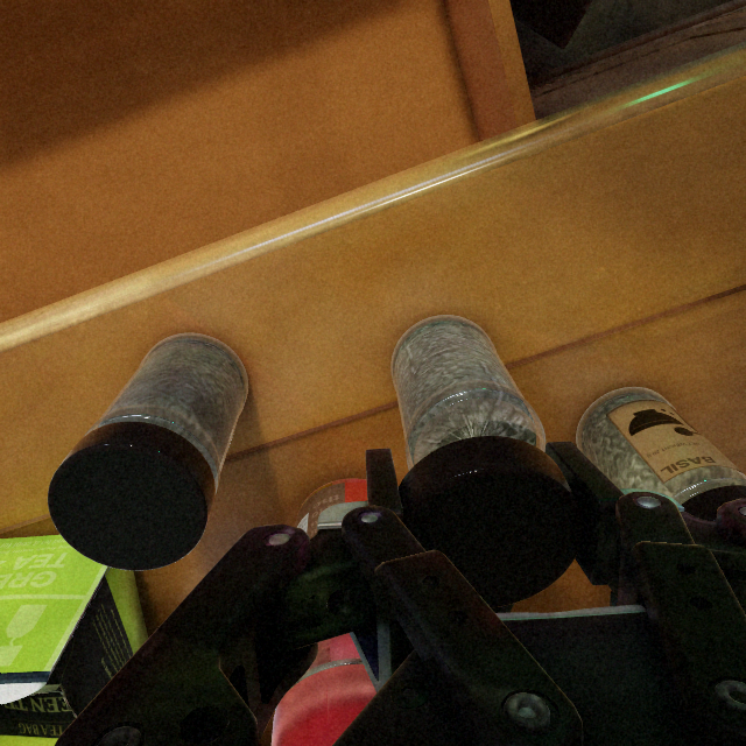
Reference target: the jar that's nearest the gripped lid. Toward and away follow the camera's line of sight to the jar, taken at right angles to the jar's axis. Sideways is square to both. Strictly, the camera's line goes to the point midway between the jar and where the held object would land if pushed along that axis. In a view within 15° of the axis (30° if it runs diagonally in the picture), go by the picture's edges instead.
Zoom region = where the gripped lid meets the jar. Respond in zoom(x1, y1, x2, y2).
zoom(230, 250, 590, 610)
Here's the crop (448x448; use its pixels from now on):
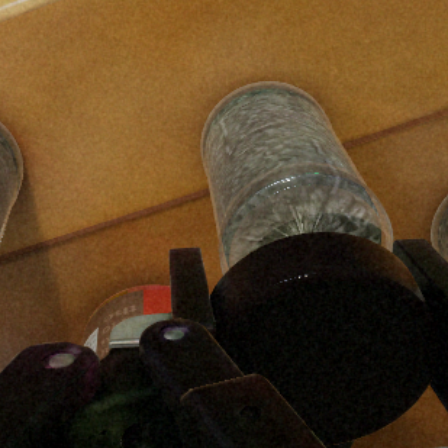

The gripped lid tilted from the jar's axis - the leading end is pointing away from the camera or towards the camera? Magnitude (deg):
Towards, 4°

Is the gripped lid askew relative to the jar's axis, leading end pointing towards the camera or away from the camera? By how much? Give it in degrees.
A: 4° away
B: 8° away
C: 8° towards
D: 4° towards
D

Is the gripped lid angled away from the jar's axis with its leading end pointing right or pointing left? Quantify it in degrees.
Right, 1°

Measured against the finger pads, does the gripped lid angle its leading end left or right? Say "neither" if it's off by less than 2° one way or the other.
neither

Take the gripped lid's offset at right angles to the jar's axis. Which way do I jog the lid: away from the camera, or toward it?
away

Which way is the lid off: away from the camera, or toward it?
toward

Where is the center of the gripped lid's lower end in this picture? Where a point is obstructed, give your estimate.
(310, 322)

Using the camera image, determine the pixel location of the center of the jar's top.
(307, 255)

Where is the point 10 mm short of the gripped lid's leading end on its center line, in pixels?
(321, 356)

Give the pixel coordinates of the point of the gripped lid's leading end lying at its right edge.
(417, 288)

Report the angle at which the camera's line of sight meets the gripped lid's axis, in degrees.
42°

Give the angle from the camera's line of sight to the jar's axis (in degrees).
34°

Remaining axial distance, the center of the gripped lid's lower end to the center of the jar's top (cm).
3.56 cm

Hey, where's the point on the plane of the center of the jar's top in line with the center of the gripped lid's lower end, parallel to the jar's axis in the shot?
(281, 234)

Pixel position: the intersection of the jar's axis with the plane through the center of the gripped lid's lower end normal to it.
(342, 345)

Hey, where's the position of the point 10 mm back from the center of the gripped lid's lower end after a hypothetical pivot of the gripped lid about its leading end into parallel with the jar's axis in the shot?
(321, 353)

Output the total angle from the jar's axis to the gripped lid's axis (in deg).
4°
